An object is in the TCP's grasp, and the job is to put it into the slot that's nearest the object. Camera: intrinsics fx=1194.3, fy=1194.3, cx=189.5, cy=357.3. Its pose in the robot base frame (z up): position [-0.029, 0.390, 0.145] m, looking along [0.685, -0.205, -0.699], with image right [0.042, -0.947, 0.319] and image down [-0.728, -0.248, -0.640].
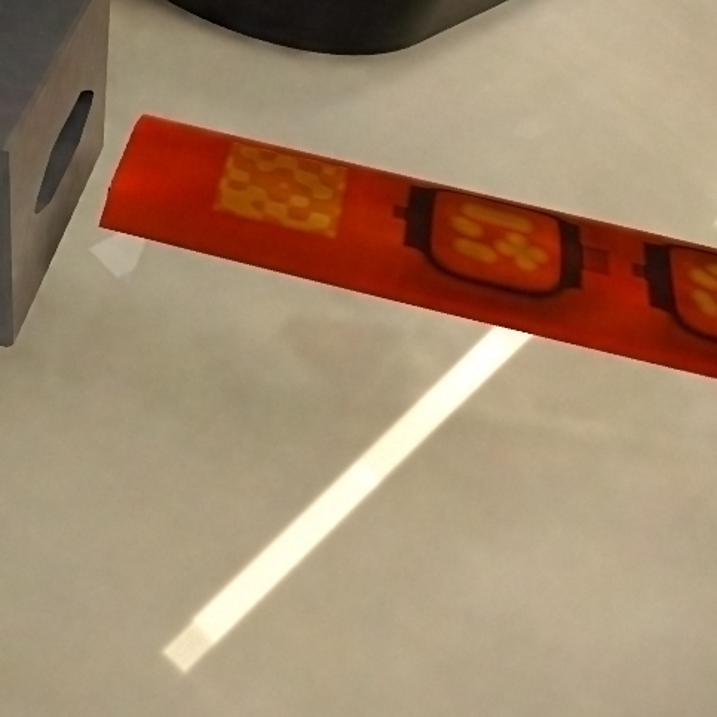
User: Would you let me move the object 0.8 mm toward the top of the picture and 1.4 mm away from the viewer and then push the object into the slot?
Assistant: No. Tilt the object's rear end 2° toward the viewer, pivoting on its leading end. Then make that move, and slide it straight in.
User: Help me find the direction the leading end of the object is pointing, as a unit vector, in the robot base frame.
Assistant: [0.16, 0.97, -0.18]
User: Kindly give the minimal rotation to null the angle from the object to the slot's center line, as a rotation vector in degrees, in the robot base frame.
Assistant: [-3, 0, -1]
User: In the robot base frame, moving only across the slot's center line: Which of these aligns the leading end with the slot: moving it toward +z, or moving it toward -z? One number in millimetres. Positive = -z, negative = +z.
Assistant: 0.2
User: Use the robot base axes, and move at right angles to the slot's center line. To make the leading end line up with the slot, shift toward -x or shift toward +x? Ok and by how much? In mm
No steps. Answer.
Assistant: +x, 1.6 mm
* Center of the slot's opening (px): (66, 146)
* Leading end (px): (120, 164)
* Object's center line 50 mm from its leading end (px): (545, 267)
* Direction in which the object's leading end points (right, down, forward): [-0.97, -0.24, 0.03]
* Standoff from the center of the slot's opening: 7.0 mm
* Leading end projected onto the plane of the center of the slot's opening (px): (62, 152)
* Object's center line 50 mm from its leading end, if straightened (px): (553, 255)
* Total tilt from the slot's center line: 3°
